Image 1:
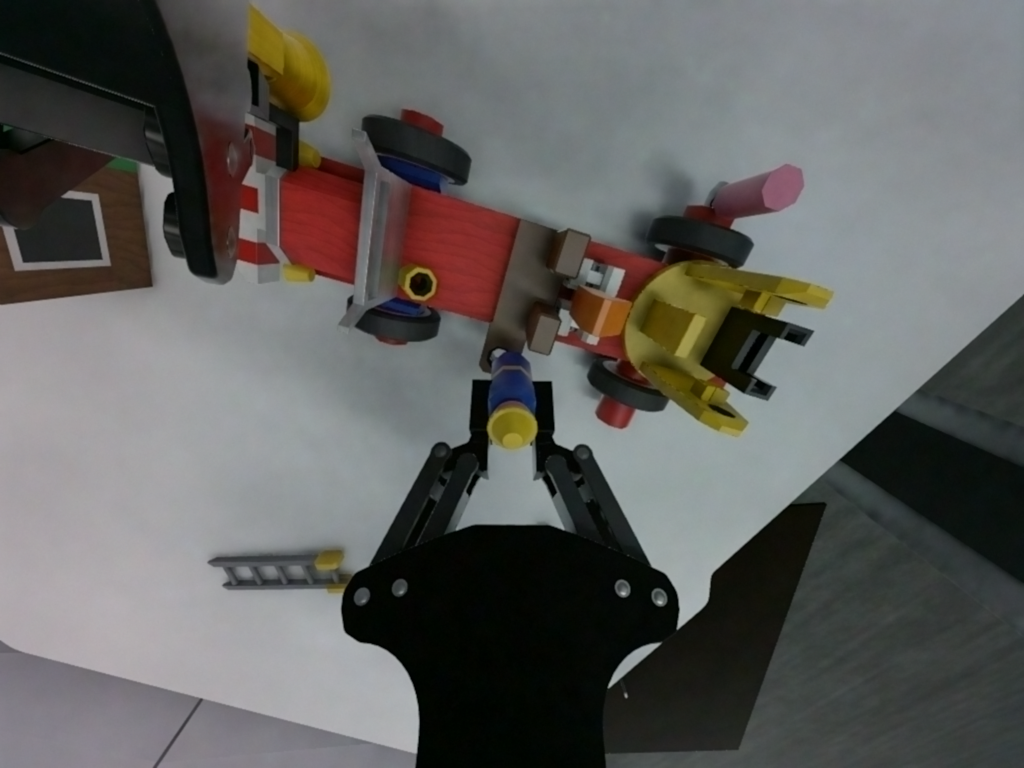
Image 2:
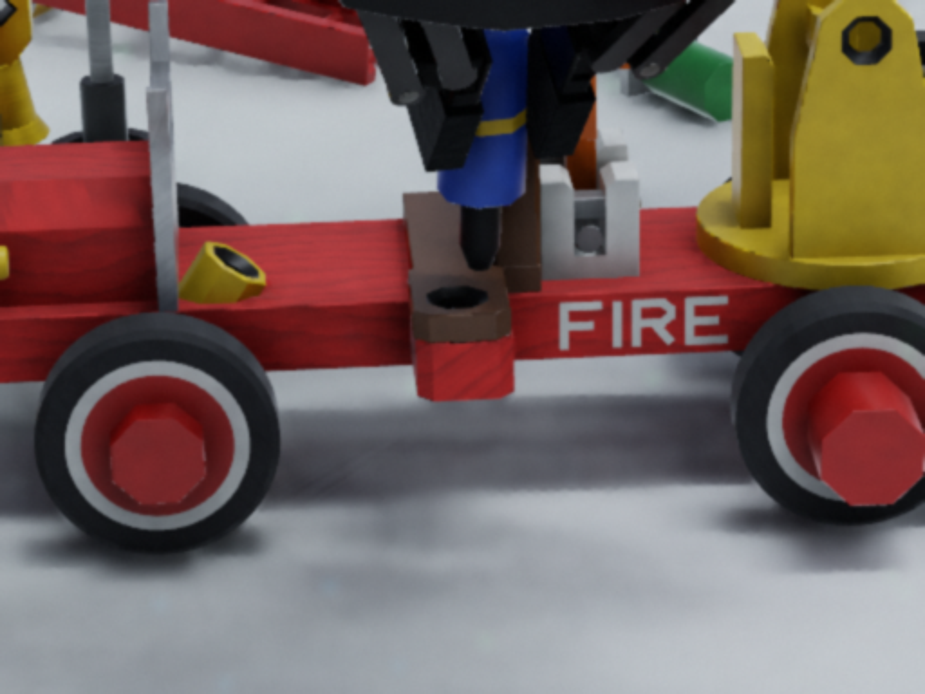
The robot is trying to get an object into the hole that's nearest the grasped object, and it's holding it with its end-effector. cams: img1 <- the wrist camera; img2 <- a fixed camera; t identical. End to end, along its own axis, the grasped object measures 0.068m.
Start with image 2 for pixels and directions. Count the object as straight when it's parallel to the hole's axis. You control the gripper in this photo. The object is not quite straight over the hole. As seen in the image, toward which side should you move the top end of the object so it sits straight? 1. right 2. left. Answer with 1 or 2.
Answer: 2

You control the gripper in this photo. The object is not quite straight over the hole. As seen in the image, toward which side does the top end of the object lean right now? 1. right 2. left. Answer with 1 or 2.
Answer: 1

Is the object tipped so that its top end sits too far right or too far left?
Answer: right

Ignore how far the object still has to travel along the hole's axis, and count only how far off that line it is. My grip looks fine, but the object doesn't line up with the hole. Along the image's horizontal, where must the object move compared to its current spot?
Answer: To the left of it.

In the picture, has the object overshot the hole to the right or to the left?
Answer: It has overshot to the right.

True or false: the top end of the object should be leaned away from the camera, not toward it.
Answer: True

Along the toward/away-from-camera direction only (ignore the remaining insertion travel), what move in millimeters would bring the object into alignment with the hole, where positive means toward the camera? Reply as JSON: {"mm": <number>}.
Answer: {"mm": 5}

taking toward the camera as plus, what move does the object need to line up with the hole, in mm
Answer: +5 mm
